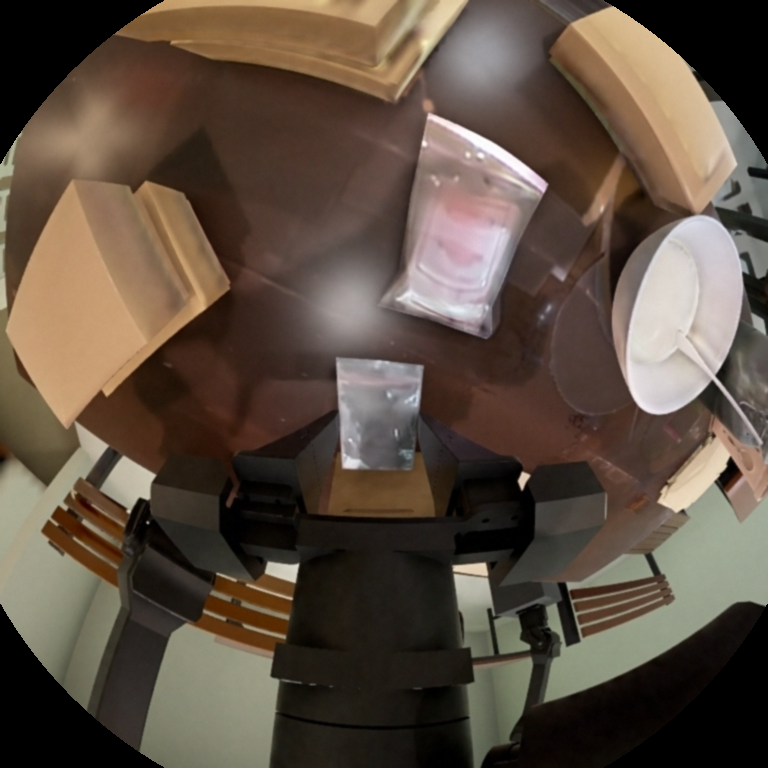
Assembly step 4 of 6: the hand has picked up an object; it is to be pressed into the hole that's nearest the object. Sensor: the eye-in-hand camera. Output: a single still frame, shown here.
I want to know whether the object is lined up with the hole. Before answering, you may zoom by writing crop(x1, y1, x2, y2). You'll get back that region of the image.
crop(250, 360, 470, 580)
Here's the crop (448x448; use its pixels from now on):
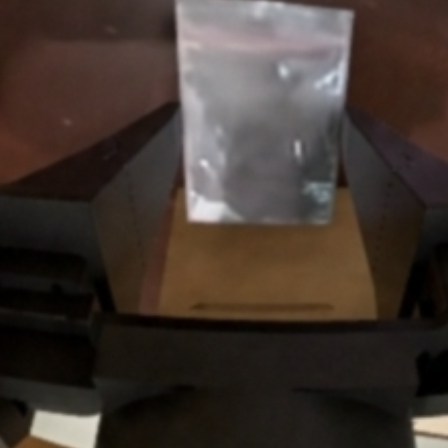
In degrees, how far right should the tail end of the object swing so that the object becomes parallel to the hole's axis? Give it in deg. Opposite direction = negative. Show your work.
Leading end at [259, 223]
50 mm back along its center line: [259, 90]
If it were straight, that would be at [255, 103]
The difference has a component of 3.7 px right
At about 3.5 px/mm, that's 3.7 / 3.5 = 1.1 mm
Its tail end leans asin(1.1 / 50) = 1° that way, so its leading end points left
Answer: -1
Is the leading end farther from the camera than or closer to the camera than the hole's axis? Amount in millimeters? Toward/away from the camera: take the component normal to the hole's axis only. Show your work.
Leading end at [259, 223], hole at [262, 308]
Gap along the axis ≈ 26.0 mm
Pushed straight in, it lands at [261, 271]
Its miss has a component of 36.7 px farther from the camera
Scale that way ≈ 2.25 px/mm
Offset = 36.7 / 2.25 = 16.3 mm
Answer: farther, 16.3 mm
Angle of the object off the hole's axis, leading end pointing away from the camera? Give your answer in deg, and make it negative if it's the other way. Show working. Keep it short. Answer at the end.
If it were straight, the object would be seen about 42° from end-on
It's seen about 50° from end-on
Its tail end leans 50 - 42 = 8° farther from the camera, so its leading end points closer to the camera
Answer: -8
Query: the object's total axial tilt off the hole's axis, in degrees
8°
